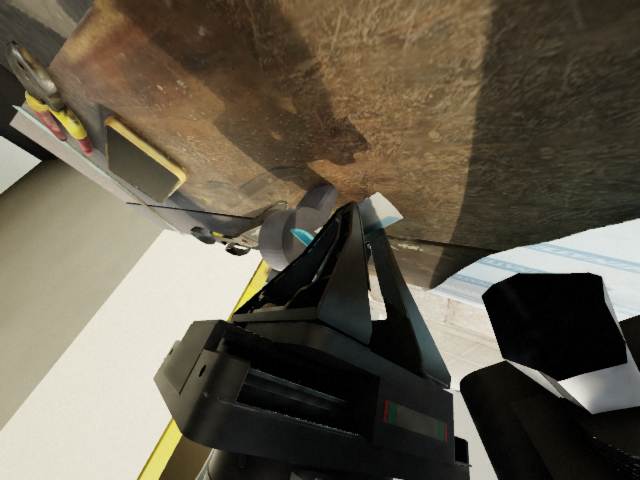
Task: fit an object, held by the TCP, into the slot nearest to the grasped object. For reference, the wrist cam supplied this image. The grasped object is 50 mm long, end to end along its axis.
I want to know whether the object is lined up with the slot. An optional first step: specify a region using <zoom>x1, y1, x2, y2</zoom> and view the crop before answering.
<zoom>280, 150, 440, 310</zoom>
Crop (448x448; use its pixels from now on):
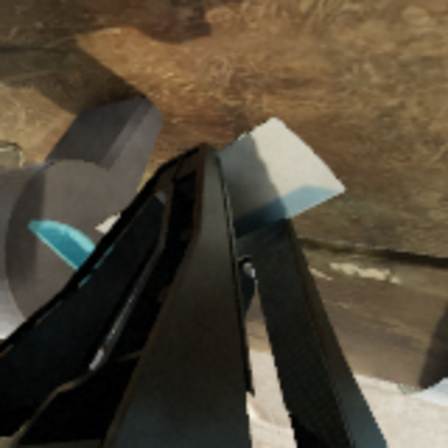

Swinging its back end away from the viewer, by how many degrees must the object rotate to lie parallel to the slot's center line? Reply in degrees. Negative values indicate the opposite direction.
0

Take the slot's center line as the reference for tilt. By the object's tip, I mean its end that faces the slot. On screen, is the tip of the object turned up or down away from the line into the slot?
down

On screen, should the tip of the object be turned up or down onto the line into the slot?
up

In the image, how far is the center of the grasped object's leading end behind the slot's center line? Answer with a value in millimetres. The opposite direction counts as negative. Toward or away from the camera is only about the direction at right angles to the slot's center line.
8.7
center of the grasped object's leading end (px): (131, 251)
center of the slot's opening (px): (82, 253)
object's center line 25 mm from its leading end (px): (210, 207)
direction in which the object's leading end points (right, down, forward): [-0.65, 0.37, 0.66]
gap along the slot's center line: 7.8 mm
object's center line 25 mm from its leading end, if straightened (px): (217, 250)
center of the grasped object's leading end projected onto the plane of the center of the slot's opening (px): (108, 251)
